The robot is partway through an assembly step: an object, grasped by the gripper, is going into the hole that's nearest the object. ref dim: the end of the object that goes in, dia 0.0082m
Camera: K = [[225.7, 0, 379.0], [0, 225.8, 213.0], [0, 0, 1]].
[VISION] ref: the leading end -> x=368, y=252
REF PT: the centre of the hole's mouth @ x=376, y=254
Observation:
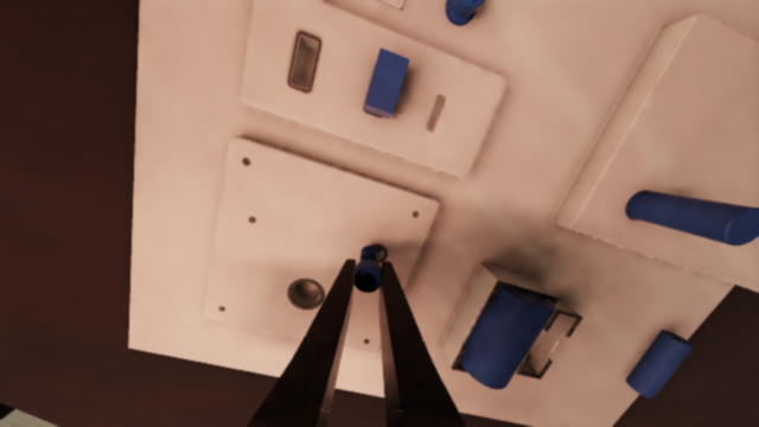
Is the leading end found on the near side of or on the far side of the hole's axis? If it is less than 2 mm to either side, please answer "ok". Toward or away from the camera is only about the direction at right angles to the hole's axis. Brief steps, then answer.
Leading end at x=368, y=252, hole at x=376, y=254
Gap along the axis ≈ 2.7 mm
Pushed straight in, it lands at x=368, y=250
Its miss has a component of 4.2 px to the near side
Scale that way ≈ 1.6 px/mm
Offset = 4.2 / 1.6 = 2.6 mm
Answer: Near side
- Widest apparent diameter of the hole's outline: 15 px
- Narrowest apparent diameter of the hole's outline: 14 px
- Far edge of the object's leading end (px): x=368, y=259
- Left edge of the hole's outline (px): x=368, y=254
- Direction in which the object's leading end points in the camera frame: [-0.04, -0.29, 0.96]
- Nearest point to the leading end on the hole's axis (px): x=376, y=256
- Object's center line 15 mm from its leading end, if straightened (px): x=368, y=266
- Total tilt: 0°
